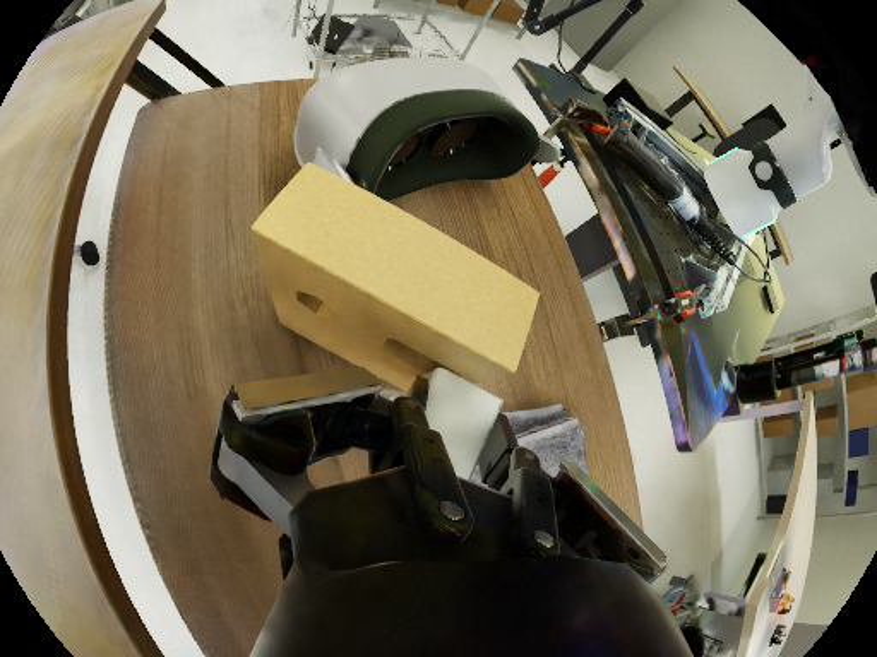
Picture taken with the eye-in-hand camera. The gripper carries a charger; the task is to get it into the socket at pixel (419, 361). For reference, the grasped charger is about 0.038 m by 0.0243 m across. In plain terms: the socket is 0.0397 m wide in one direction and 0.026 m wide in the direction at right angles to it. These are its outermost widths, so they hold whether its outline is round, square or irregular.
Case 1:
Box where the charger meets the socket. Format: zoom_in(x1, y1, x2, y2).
zoom_in(340, 230, 640, 530)
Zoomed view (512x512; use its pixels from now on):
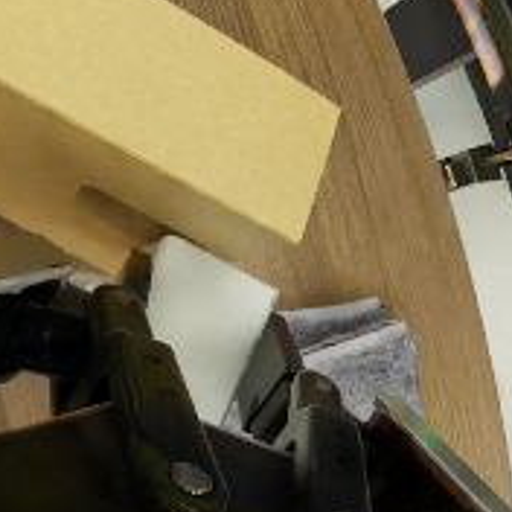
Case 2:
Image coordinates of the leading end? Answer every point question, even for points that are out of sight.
(214, 264)
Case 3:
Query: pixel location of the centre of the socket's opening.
(136, 225)
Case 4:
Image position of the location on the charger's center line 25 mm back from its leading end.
(181, 341)
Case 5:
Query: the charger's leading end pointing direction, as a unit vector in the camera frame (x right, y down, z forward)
[0.39, -0.84, 0.37]
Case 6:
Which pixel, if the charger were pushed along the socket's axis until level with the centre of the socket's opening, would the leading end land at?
(214, 264)
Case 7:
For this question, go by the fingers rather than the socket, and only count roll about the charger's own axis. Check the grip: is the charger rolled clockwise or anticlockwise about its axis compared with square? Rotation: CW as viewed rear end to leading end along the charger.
clockwise
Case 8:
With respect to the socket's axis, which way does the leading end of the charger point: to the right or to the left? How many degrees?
right, 1°
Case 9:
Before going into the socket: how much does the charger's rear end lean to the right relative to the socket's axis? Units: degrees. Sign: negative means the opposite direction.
-1
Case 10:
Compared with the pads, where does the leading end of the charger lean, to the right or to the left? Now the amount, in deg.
left, 1°
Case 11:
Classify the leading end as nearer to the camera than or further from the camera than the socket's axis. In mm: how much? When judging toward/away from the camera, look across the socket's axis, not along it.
Hard to tell from this view: probably between 0.0 mm and 12.0 mm further. I'd look again from closer, or from another side.
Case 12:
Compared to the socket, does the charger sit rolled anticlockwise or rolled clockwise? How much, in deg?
0°
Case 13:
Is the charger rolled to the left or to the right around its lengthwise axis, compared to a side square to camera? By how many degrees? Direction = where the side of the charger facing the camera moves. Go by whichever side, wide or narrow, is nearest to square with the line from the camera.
right, 20°
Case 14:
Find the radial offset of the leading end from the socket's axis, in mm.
26.0 mm
